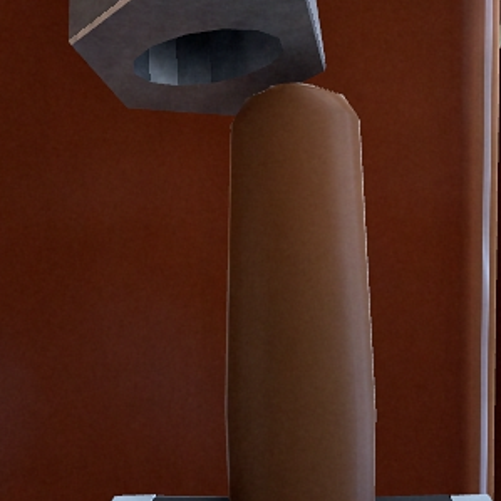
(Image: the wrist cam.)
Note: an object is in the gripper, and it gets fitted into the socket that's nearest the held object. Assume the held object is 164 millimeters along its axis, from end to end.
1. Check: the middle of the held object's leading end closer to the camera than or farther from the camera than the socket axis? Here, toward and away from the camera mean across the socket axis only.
farther

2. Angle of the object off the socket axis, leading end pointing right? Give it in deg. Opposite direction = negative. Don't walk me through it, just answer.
+5.0

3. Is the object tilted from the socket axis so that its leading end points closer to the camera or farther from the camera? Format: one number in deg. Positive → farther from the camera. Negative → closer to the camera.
-15.8

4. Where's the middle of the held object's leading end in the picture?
(293, 93)

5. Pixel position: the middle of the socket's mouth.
(206, 58)

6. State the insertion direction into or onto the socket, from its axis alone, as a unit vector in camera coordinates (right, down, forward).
[-0.11, -0.92, 0.38]

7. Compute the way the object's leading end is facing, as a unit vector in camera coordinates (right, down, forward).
[-0.02, -0.99, 0.12]

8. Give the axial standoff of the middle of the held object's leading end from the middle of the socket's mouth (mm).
3

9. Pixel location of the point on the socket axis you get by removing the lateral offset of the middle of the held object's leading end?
(208, 82)

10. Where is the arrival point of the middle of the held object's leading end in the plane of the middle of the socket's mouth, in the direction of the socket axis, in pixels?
(290, 70)
